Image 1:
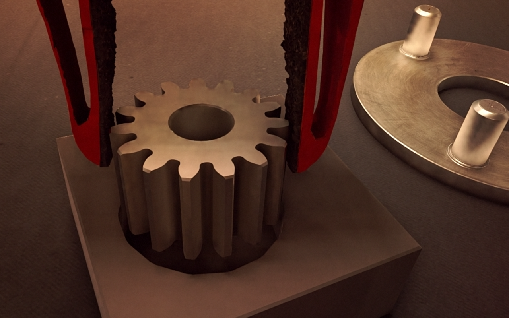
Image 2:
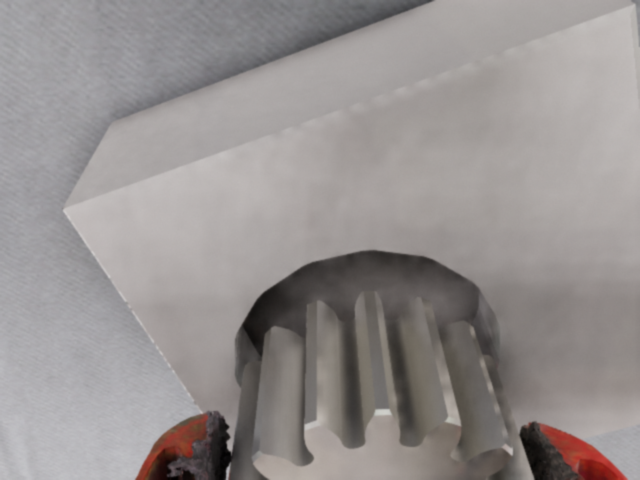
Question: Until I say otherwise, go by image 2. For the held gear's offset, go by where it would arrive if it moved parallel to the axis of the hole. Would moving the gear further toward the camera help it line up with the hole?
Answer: Yes

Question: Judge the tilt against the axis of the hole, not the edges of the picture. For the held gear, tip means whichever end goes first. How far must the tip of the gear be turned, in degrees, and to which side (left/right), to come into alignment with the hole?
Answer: 2 degrees, left

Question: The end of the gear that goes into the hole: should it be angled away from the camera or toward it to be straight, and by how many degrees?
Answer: Toward the camera, 2°
